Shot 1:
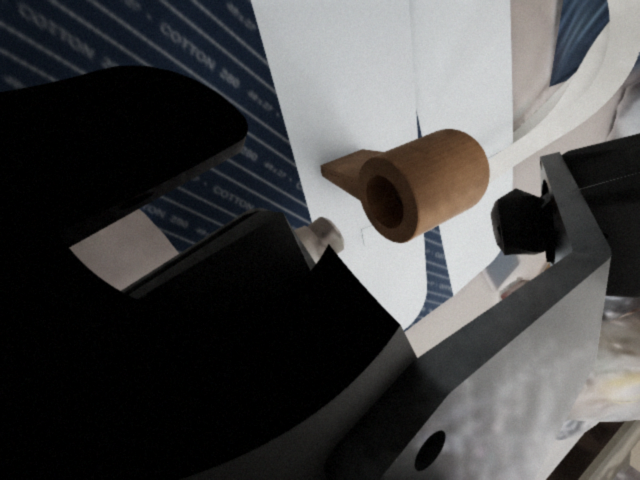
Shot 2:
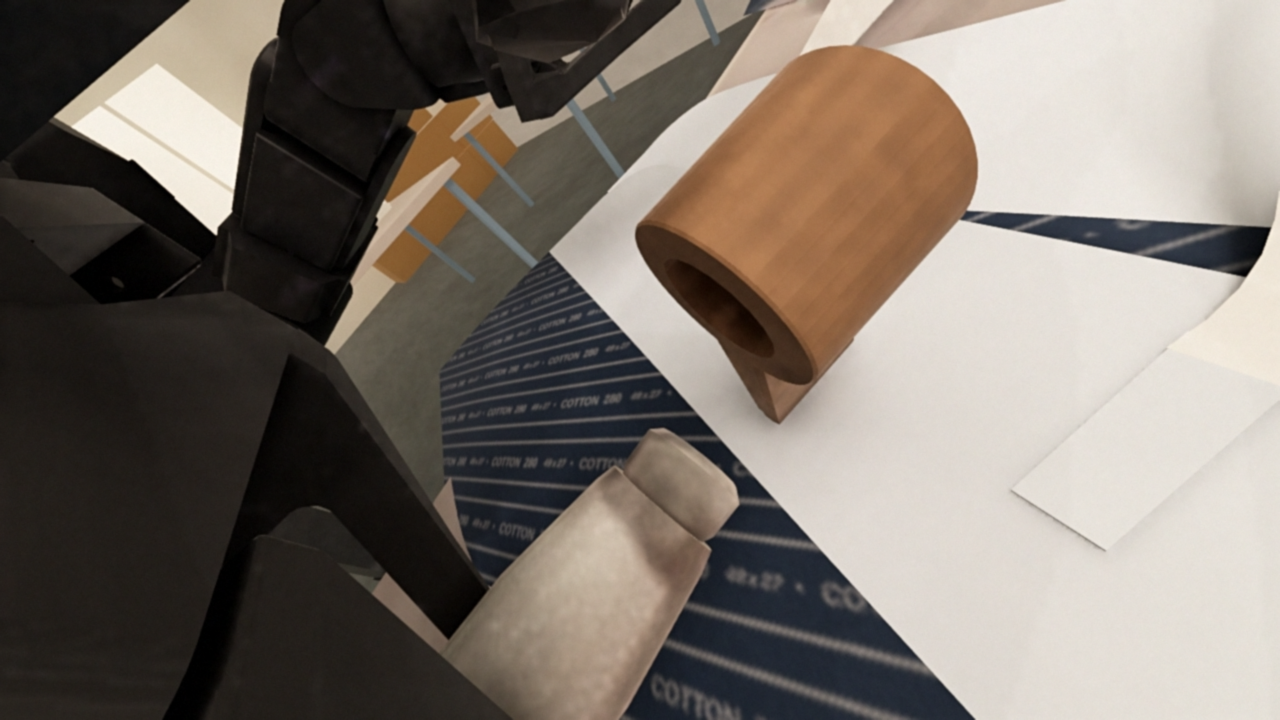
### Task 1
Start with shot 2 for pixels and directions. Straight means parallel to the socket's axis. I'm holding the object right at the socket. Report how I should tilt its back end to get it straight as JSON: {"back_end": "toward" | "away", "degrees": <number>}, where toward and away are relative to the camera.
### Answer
{"back_end": "away", "degrees": 9}

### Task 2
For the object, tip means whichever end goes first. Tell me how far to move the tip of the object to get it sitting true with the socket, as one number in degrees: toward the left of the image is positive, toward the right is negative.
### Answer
-4°

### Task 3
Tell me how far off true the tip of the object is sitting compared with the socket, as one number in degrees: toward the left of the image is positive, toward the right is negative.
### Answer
4°

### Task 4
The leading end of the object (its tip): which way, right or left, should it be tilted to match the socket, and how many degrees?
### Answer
Right, 4°

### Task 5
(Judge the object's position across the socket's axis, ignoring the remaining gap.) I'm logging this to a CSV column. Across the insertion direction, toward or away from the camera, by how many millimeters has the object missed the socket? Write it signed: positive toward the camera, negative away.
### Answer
-6.0

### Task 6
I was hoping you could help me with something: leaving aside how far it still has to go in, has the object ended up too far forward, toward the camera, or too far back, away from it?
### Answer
back

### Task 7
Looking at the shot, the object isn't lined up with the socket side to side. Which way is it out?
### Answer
Right

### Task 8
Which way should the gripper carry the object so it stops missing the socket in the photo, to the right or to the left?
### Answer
It should carry it to the left.

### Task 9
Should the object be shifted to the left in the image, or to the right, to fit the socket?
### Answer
It should be shifted to the left.
